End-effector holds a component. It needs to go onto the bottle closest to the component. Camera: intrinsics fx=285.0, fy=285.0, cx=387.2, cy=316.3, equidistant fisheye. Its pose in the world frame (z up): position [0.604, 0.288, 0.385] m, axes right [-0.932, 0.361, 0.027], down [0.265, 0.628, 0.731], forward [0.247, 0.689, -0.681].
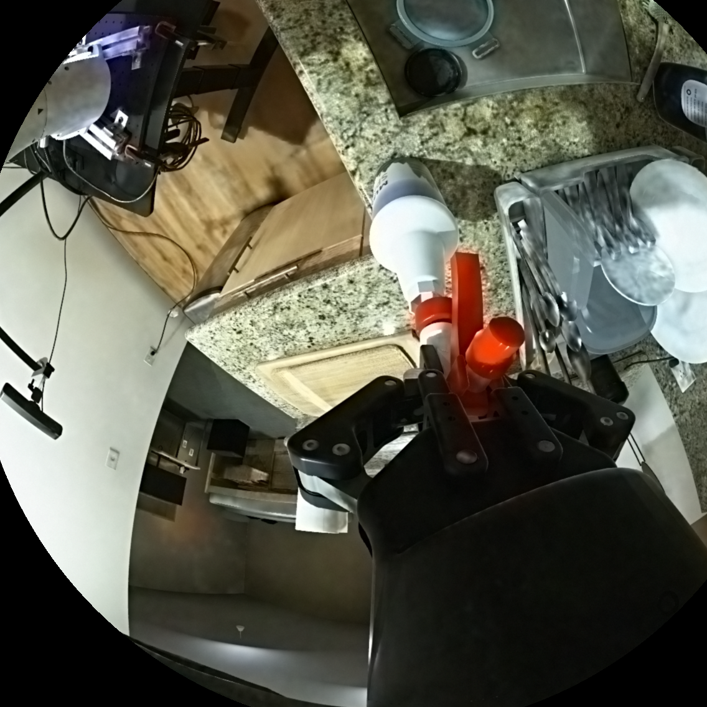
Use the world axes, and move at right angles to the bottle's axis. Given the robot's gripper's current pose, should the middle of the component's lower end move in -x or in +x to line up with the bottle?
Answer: +x
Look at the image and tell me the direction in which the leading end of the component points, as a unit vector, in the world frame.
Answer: [-0.06, -0.04, -1.00]
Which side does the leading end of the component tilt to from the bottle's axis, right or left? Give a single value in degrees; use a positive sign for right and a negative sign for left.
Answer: +3
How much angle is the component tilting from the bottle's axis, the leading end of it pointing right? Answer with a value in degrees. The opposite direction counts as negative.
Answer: +3
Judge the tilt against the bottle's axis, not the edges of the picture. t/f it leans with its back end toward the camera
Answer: false
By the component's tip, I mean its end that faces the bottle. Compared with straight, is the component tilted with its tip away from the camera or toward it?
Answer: It's tilted with its tip toward the camera.
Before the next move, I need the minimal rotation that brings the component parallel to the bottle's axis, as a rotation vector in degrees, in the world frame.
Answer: [2, -3, 0]
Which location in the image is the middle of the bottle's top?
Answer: [427, 305]
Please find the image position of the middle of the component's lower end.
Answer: [438, 313]
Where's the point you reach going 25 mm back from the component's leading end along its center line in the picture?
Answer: [442, 343]
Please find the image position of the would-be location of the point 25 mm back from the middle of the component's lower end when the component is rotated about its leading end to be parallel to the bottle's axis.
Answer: [444, 342]
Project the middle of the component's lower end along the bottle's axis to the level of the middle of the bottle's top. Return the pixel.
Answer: [436, 303]
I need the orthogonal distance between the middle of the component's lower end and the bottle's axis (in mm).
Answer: 6.9
